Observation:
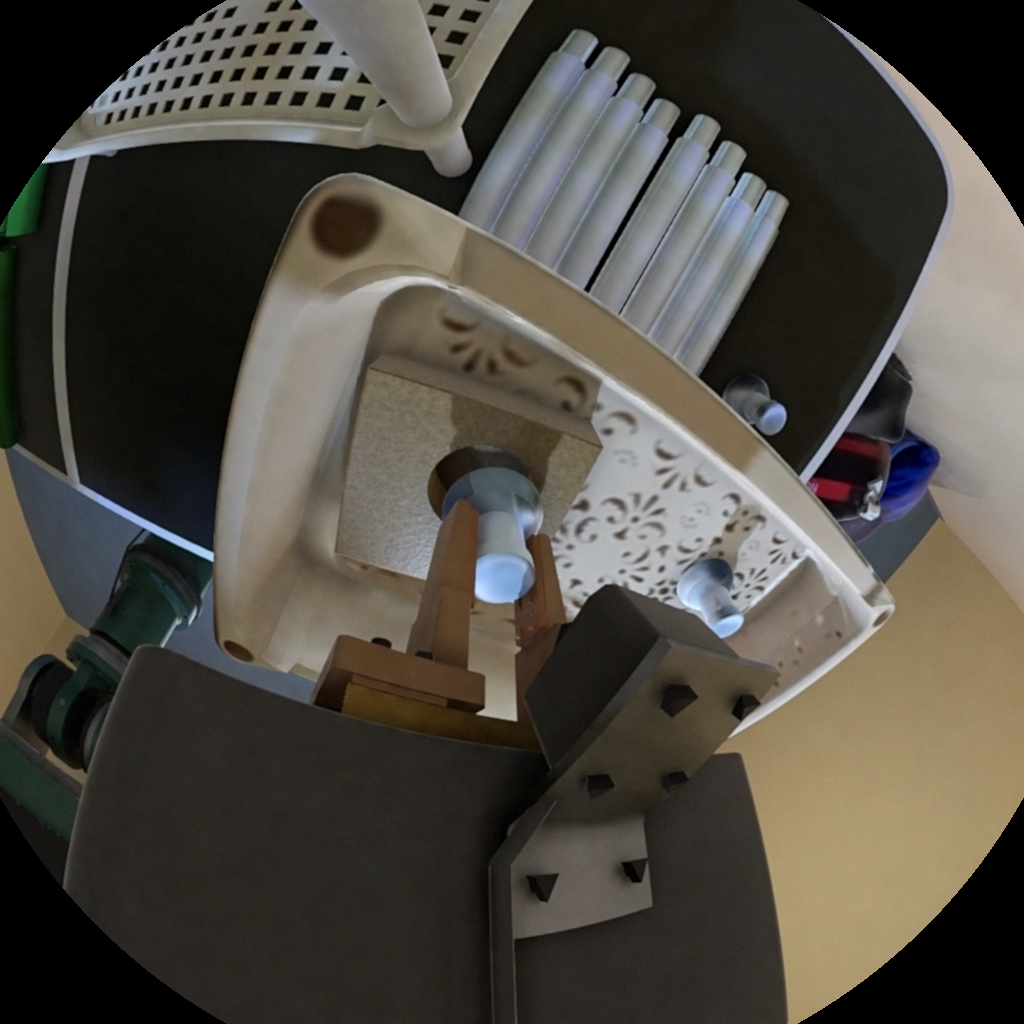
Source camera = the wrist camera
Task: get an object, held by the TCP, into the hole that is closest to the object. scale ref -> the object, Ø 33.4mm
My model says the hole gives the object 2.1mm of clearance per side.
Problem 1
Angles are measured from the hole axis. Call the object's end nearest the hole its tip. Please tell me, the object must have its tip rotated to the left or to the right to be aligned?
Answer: To the right.
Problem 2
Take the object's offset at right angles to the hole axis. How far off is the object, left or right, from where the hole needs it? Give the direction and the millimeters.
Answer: 4.4 mm right
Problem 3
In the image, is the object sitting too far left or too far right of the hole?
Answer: Right
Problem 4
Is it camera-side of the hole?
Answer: No.
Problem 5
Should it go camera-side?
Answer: Yes.
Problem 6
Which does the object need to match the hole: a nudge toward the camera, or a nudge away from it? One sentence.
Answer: It needs a nudge toward the camera.
